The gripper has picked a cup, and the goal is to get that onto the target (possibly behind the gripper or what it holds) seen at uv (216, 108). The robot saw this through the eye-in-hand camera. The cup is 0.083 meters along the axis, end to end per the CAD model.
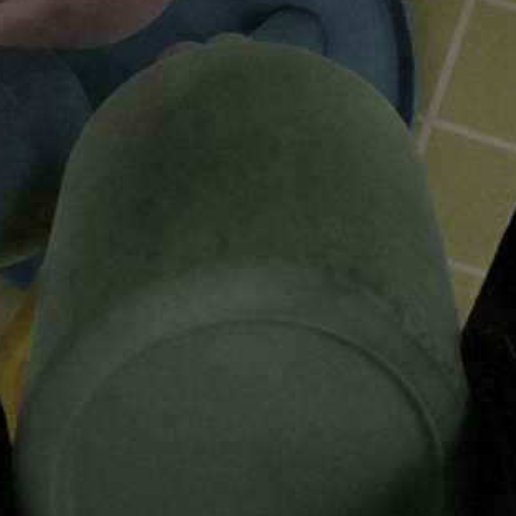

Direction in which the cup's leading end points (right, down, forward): [-0.07, -0.25, 0.97]

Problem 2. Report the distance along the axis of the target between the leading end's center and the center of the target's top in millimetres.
Unclear from nearly end-on: probably 1 to 22 mm. A side view would help.

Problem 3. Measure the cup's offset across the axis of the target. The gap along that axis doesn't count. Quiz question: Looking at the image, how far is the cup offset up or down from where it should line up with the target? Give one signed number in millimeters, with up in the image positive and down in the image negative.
-21.6 mm
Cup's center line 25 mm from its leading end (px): (248,277)
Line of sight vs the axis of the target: 13°
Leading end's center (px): (248,222)

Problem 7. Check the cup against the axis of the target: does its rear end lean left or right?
Right

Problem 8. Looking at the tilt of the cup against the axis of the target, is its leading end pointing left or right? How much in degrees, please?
8° left
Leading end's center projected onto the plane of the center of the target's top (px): (255,208)

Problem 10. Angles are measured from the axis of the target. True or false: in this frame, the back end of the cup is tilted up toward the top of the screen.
False

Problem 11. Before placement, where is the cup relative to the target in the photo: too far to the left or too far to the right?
It's too far to the right.
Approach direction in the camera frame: [0.06, -0.13, 0.99]
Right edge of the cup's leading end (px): (433,216)
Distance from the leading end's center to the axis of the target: 23.1 mm
